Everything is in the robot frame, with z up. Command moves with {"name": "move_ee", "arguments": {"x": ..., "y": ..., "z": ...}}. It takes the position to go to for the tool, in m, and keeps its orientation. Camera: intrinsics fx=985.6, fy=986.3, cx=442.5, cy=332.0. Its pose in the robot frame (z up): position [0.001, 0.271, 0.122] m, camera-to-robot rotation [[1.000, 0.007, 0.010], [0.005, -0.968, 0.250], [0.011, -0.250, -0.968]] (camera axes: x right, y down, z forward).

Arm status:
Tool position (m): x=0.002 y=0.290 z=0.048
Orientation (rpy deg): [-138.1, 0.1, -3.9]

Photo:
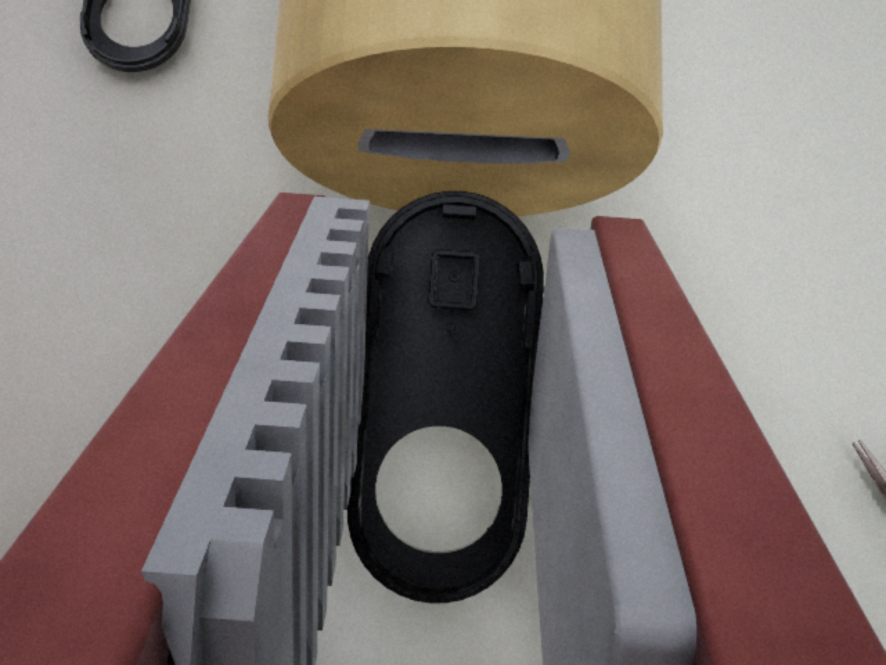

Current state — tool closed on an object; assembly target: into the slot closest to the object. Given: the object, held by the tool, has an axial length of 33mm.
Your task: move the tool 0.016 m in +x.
{"name": "move_ee", "arguments": {"x": 0.018, "y": 0.290, "z": 0.048}}
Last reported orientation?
[-138.1, 0.1, -3.9]
